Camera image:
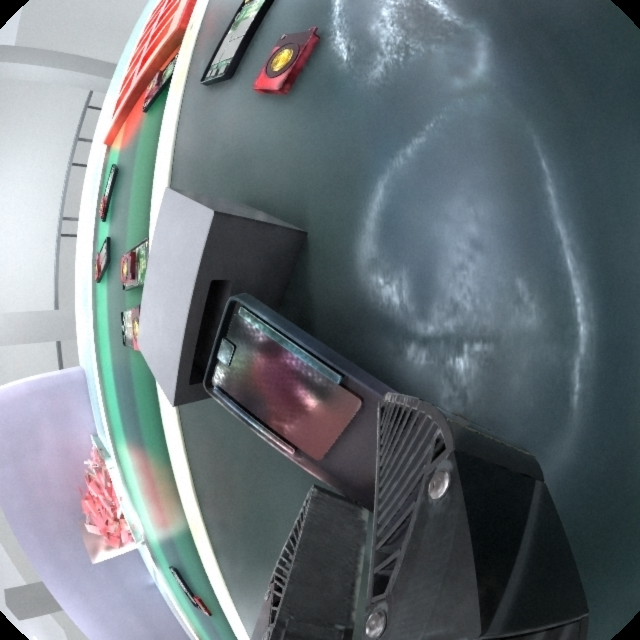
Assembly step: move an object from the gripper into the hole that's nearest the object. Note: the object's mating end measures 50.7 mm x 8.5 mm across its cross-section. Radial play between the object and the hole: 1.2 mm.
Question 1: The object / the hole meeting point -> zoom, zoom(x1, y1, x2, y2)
zoom(90, 130, 470, 510)
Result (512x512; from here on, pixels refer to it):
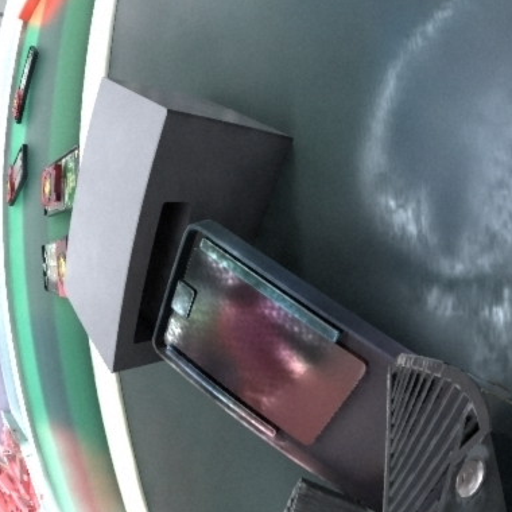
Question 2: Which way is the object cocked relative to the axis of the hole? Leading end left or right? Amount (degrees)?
8° left
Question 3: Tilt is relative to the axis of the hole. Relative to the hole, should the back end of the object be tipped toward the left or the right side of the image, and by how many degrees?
Toward the left side, 8 degrees
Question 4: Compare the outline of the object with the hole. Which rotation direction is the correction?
Clockwise
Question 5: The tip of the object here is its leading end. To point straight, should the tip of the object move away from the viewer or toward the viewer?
away
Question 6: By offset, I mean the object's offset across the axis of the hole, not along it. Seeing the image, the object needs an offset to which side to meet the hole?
The left
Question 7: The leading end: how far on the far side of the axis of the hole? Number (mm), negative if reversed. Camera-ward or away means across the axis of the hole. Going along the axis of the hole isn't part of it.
-0.1
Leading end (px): [174, 285]
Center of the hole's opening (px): [159, 278]
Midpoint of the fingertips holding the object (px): [382, 437]
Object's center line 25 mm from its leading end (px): [235, 333]
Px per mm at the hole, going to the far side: 2.2
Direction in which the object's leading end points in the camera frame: [-0.81, -0.53, 0.24]
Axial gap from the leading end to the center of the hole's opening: 6.8 mm
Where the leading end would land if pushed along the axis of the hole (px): [163, 274]
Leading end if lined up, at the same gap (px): [169, 290]
